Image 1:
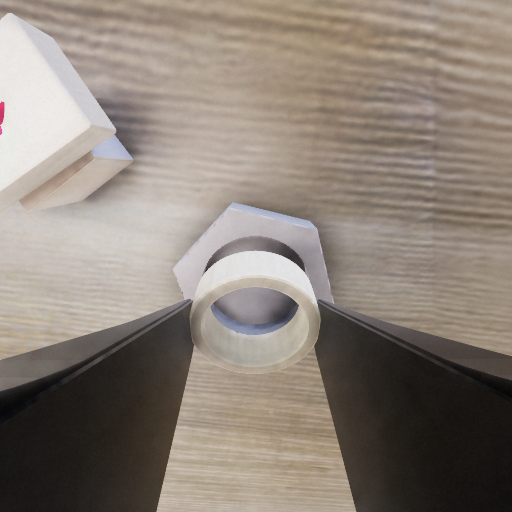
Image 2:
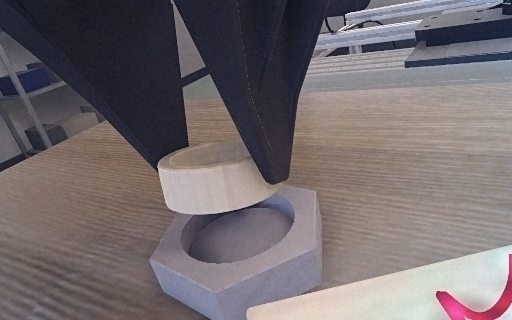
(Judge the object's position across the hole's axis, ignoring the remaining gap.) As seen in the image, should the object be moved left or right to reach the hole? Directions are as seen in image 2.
Right
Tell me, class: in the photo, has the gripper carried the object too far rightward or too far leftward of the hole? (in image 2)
It has carried it too far leftward.
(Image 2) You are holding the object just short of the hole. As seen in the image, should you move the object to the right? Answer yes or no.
Yes
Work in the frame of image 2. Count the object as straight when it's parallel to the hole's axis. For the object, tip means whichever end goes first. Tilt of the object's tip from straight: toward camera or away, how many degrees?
Toward, 9.0°
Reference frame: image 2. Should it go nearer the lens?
No
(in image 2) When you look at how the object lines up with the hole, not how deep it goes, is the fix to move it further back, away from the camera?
Yes
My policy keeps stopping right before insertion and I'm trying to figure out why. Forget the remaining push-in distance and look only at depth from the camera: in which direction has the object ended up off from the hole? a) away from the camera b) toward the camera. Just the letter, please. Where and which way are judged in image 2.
b
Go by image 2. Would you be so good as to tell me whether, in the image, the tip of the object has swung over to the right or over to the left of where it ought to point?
It has swung 6.3° over to the left.
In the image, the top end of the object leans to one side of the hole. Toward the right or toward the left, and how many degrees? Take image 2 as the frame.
Toward the right, 6.3°
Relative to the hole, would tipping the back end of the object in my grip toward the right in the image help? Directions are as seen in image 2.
No
